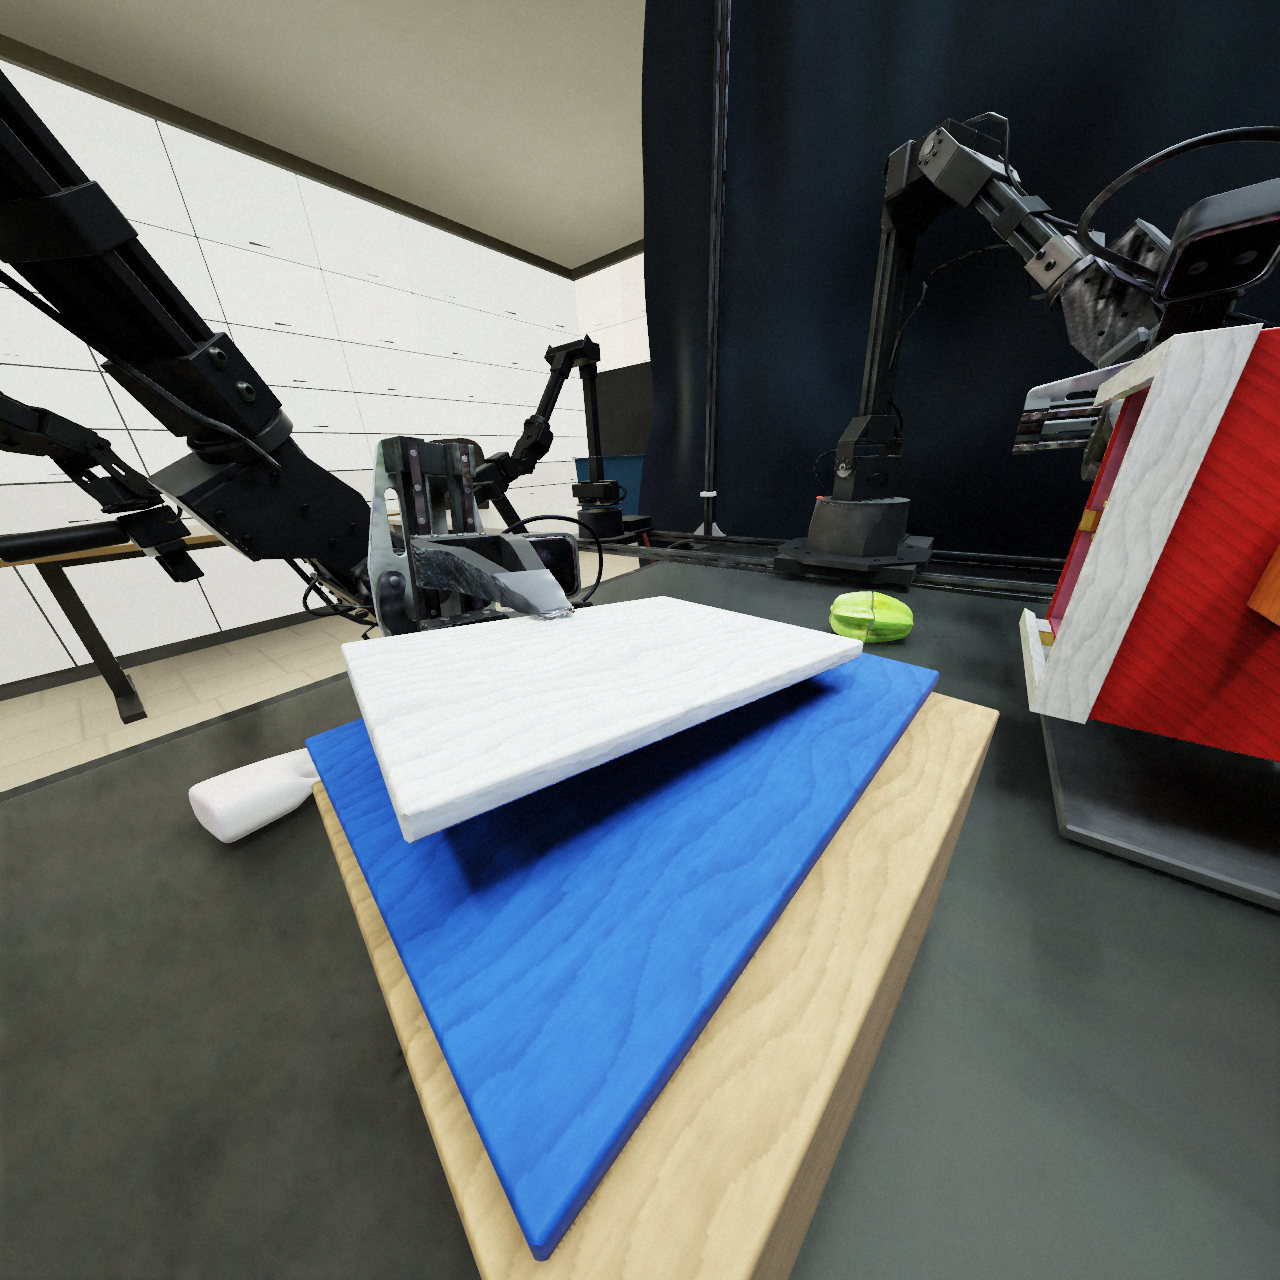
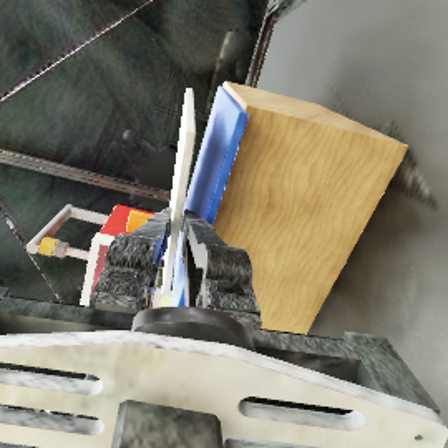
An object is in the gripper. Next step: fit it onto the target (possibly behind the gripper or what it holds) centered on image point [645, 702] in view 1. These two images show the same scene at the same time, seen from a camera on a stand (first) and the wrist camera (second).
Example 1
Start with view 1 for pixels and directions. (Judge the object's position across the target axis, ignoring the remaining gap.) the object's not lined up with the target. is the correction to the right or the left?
to the right

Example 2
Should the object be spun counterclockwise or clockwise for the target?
Counterclockwise

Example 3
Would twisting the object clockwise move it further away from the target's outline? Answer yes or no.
Yes

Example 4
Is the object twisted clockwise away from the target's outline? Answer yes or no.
Yes

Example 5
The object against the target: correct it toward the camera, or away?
toward the camera

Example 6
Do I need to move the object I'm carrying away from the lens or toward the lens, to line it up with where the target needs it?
I need to move it toward the lens.

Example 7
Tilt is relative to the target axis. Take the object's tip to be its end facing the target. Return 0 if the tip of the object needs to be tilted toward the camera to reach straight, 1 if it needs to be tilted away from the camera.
1

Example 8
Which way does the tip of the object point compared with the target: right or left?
Left

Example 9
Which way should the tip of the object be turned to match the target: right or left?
Right
